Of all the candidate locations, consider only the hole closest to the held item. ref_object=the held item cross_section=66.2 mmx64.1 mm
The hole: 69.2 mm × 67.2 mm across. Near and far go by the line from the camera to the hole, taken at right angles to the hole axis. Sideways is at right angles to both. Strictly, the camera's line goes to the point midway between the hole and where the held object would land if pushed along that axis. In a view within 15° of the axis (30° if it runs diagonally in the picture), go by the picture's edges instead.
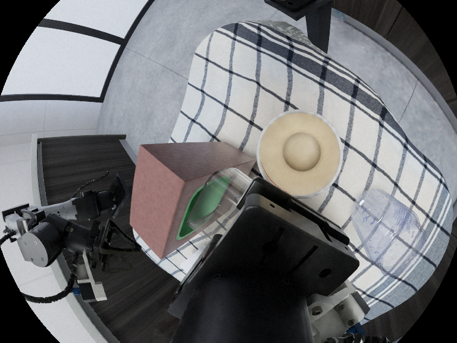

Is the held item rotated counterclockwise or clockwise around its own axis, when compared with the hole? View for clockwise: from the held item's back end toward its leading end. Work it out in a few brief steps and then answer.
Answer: Across its leading end, its midline runs from [200, 219] to [229, 167]
Matched to the hole, that would run from [202, 218] to [227, 167]
So it's rolled about 7° clockwise
Answer: Clockwise
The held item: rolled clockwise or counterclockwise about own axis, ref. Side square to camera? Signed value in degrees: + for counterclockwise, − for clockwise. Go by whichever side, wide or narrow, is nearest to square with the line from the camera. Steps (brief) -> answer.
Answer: Across its leading end, its midline runs from [200, 219] to [229, 167]
Square to the camera, that would run from [194, 221] to [233, 169]
So it's rolled about 26° counterclockwise
Answer: 26
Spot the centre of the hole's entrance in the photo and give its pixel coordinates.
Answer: [205, 207]
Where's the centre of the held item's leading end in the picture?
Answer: [213, 195]
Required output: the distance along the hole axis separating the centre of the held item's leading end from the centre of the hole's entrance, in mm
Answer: 3.2 mm
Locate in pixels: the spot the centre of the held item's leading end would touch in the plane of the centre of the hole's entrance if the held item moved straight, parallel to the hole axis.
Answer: [211, 193]
